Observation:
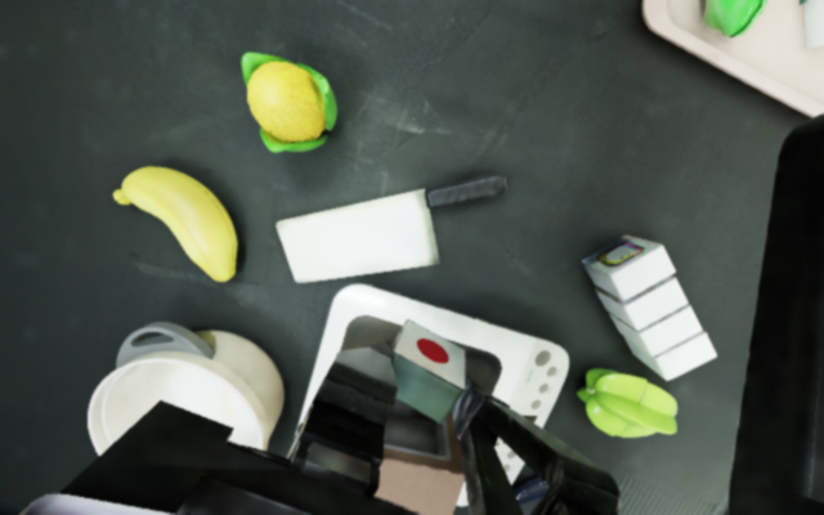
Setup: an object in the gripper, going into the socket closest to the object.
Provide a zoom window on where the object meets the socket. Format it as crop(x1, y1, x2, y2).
crop(250, 255, 510, 515)
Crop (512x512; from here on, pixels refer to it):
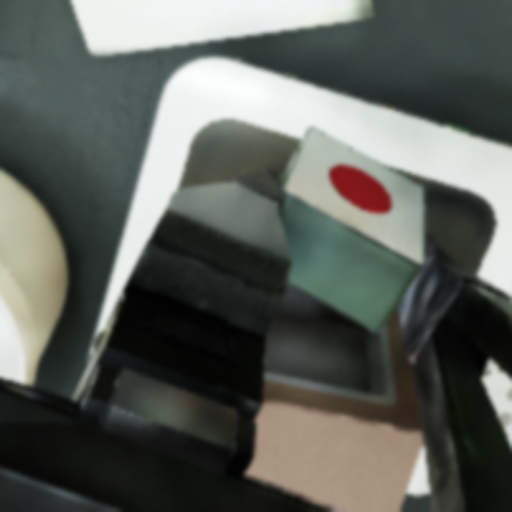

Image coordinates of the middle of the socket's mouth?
(317, 328)

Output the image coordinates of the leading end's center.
(323, 251)

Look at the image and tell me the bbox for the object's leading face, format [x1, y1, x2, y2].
[241, 183, 388, 337]

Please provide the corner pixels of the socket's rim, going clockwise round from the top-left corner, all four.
(260, 271), (375, 296), (387, 397), (245, 367)

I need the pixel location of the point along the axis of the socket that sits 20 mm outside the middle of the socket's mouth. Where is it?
(334, 270)

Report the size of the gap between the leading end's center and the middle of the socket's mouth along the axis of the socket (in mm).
31 mm

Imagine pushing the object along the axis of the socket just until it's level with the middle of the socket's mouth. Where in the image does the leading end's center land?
(296, 345)

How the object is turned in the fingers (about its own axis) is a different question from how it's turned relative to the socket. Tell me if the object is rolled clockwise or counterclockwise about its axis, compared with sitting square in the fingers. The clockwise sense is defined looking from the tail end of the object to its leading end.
clockwise

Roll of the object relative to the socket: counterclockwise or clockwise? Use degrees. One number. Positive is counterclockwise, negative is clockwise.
-9

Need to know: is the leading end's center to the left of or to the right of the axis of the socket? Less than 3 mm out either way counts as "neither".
left

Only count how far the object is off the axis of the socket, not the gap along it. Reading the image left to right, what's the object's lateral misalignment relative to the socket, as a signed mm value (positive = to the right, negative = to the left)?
-4 mm

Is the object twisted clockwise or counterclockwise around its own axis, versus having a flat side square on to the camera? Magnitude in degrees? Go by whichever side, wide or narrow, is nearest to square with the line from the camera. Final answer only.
counterclockwise, 10°

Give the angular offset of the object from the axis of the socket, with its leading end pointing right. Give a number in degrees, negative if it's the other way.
-13

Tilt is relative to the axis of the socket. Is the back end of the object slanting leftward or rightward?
It slants rightward.

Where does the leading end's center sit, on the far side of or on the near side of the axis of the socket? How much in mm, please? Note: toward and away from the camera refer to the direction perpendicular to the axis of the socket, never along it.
near side, 9 mm

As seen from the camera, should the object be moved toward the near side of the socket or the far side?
far
